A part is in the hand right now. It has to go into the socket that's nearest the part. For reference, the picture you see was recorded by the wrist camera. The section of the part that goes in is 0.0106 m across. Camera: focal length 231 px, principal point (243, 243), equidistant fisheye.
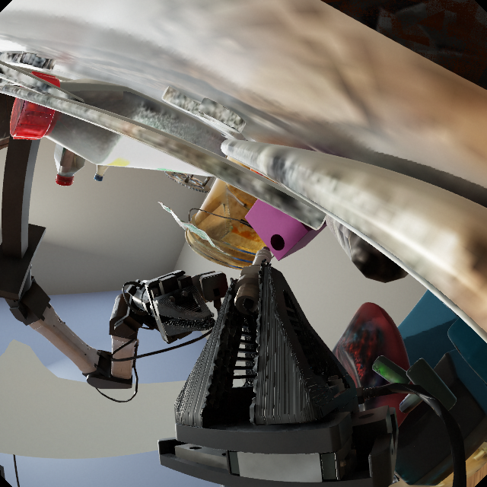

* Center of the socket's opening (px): (277, 242)
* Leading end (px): (265, 249)
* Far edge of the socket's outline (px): (271, 245)
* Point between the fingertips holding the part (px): (255, 274)
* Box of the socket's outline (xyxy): [270, 234, 284, 250]
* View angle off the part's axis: 29°
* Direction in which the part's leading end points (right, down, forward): [0.23, -0.45, 0.86]
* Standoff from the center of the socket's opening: 10.7 mm
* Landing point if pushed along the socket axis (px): (274, 245)
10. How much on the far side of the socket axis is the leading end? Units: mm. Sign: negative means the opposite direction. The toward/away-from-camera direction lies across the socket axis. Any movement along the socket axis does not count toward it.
3.3
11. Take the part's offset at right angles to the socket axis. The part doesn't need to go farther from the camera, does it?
No, it doesn't.
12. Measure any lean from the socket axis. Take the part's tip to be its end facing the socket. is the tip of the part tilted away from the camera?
yes
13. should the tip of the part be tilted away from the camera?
no
